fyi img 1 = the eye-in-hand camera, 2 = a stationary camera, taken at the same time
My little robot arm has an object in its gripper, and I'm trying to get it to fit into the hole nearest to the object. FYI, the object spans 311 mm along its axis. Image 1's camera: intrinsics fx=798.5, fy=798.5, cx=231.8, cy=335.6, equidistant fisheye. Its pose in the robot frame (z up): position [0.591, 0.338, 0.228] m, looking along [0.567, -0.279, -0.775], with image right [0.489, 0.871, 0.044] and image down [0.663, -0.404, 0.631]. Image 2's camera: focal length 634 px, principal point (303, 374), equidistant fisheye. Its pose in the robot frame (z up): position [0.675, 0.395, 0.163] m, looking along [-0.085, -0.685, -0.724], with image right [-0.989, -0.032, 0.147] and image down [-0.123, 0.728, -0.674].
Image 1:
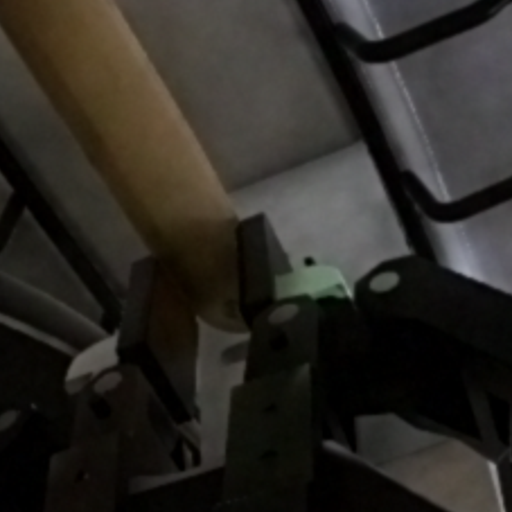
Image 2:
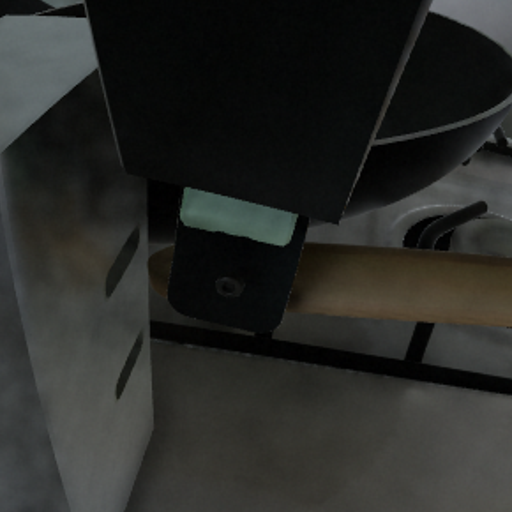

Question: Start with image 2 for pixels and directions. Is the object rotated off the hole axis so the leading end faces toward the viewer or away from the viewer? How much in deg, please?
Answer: 7° away
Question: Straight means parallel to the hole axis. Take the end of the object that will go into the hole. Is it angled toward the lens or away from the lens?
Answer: Away from the lens
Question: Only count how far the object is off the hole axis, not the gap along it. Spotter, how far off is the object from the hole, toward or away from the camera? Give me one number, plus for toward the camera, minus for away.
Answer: -1.6 mm
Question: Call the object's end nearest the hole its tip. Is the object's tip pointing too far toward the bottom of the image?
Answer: Yes
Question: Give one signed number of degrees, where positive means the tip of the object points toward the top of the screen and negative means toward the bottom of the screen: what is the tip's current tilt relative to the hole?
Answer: -8
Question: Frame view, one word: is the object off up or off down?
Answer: down
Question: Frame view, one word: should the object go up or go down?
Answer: up
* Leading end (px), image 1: (247, 323)
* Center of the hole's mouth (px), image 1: (260, 344)
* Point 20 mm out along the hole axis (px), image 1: (227, 283)
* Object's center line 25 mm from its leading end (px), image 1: (205, 257)
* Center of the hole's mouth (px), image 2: (123, 260)
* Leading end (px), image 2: (150, 269)
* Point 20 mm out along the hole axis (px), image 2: (212, 276)
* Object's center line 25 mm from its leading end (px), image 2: (263, 272)
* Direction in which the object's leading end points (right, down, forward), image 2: [-0.99, -0.07, 0.12]
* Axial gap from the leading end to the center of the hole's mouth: 6.1 mm
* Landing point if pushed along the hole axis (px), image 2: (124, 264)
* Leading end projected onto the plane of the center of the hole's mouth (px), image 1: (257, 341)
